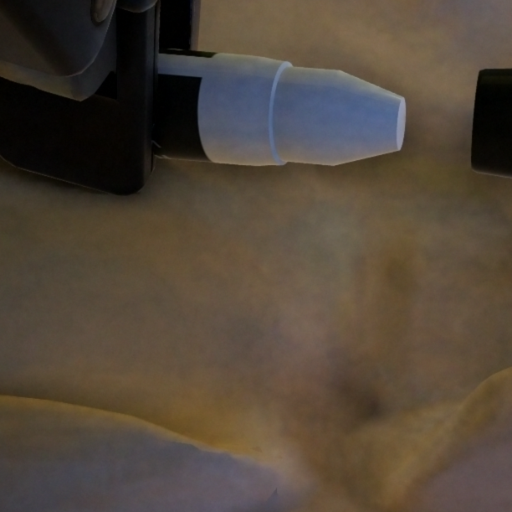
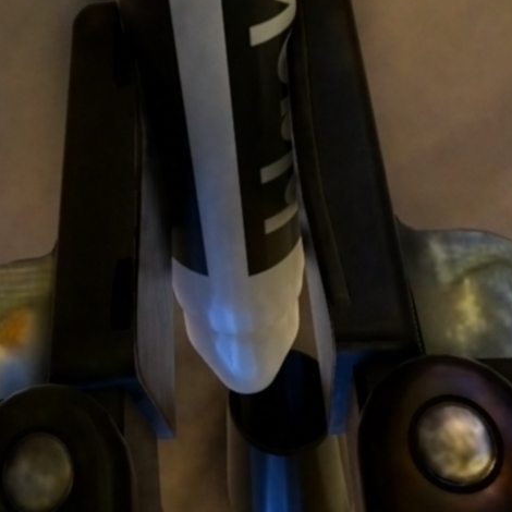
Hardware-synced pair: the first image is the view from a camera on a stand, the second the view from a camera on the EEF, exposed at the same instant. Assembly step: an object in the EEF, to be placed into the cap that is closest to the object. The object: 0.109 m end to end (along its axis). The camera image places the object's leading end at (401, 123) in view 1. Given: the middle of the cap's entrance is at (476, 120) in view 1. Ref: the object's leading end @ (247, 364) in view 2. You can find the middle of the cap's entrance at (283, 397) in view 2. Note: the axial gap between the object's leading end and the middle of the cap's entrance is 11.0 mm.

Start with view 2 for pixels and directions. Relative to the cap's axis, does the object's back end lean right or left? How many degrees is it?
0°
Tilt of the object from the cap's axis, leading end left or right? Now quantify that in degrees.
0°
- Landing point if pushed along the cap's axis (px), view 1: (473, 129)
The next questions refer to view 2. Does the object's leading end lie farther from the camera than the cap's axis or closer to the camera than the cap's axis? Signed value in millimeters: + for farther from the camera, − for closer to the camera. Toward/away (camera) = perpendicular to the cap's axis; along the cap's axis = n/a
-1.9
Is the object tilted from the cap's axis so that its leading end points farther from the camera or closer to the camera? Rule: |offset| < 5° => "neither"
neither
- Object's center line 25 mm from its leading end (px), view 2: (233, 238)
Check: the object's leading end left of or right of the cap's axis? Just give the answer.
Left
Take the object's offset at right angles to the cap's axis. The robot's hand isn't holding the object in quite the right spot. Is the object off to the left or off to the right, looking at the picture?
It's off to the left.
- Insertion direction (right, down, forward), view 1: [0.99, 0.09, -0.10]
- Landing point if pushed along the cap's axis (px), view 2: (252, 412)
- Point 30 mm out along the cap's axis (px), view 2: (270, 254)
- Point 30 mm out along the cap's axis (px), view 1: (288, 107)
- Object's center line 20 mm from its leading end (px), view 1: (273, 112)
